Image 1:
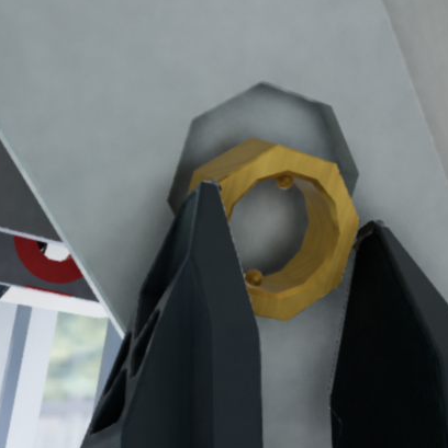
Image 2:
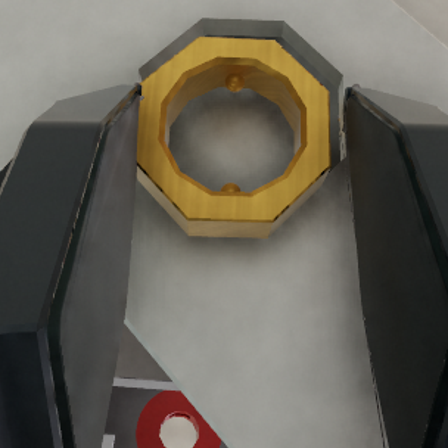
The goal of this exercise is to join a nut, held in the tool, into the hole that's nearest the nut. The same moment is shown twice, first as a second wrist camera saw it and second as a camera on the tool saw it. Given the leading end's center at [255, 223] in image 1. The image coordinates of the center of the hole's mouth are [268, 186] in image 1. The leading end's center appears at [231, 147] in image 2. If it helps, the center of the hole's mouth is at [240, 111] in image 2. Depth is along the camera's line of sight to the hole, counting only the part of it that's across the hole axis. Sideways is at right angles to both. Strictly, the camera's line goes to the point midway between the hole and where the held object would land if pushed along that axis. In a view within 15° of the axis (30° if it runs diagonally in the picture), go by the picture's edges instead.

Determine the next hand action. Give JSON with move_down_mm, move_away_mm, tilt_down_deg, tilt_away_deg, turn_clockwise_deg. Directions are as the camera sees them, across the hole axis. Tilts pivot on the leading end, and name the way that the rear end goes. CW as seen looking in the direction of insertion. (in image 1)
{"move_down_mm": -6.5, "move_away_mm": 0.2, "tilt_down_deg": 1, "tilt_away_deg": -2, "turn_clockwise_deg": 0}
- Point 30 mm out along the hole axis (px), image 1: [357, 222]
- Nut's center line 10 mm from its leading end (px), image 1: [283, 236]
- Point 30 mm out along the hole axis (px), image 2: [242, 20]
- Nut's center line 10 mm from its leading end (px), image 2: [233, 123]
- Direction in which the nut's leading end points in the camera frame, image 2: [-0.08, 0.45, 0.89]
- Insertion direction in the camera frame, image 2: [-0.05, 0.44, 0.90]
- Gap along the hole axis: 0.0017 m
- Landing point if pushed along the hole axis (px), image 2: [231, 150]
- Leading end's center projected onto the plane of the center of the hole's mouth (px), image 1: [251, 221]
